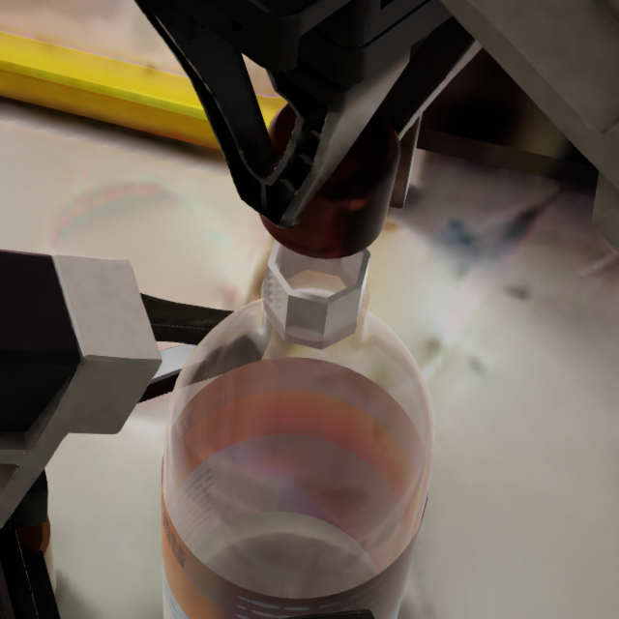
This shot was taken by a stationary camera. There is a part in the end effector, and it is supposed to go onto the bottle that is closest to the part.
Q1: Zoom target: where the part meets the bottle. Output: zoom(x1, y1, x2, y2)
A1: zoom(180, 80, 440, 340)
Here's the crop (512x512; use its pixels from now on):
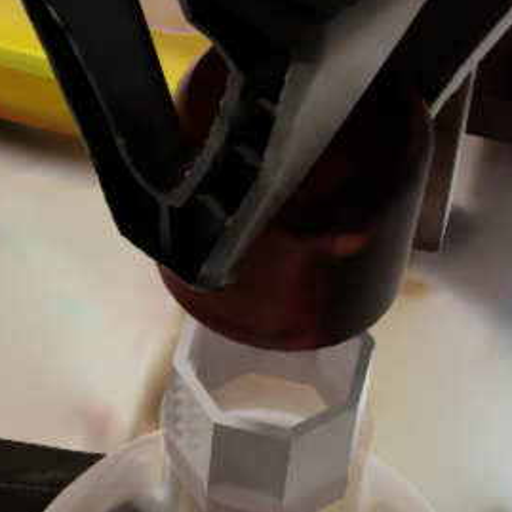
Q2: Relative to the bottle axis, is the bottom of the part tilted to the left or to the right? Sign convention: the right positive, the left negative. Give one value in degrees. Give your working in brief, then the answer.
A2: Bottom at [279, 247]
10 mm back along its center line: [291, 190]
If it were straight, that would be at [285, 195]
The difference has a component of 5.3 px to the right
At about 9.47 px/mm, that's 5.3 / 9.47 = 0.6 mm
Its tail end leans asin(0.6 / 10) = 3° that way, so its bottom points to the left
Final answer: -3
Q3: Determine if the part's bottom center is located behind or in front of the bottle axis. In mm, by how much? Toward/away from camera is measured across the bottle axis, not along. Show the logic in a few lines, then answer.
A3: Bottom at [279, 247], bottle at [274, 352]
Gap along the axis ≈ 14.6 mm
Pushed straight on, it lands at [271, 319]
Its miss has a component of 32.5 px away from the viewer
Scale that way ≈ 7.67 px/mm
Offset = 32.5 / 7.67 = 4.2 mm
Final answer: 4.2 mm behind
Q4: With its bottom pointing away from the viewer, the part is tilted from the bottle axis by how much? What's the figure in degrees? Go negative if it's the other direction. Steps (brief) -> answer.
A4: If it were straight, the part would be seen about 33° from end-on
It's seen about 38° from end-on
Its tail end leans 38 - 33 = 5° away from the viewer, so its bottom points toward the viewer
Final answer: -5
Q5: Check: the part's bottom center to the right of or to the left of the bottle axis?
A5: Left
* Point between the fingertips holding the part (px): [272, 177]
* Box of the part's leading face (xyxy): [152, 147, 405, 351]
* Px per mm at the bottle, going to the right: 9.1
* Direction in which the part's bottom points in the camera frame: [-0.12, 0.56, 0.82]
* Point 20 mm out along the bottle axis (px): [285, 253]
